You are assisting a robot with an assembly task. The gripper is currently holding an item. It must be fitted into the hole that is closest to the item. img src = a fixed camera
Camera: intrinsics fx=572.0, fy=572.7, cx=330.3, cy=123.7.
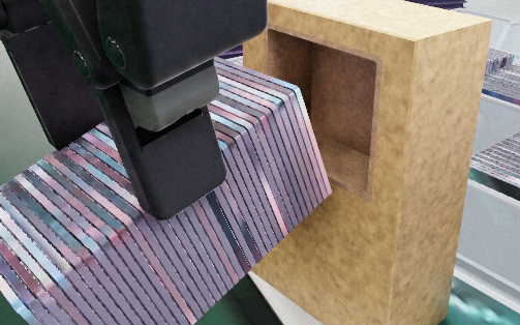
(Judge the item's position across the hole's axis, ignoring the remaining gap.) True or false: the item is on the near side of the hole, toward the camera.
False
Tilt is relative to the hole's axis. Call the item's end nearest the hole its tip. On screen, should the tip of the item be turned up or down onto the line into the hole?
down
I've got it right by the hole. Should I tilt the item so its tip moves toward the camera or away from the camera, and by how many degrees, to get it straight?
Tip away from the camera, 10°
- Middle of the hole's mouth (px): (315, 109)
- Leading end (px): (266, 121)
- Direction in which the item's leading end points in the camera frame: [0.66, -0.57, 0.49]
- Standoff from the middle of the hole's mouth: 12.2 mm
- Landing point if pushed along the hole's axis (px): (293, 112)
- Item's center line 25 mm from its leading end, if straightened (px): (204, 142)
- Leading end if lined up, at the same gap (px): (288, 118)
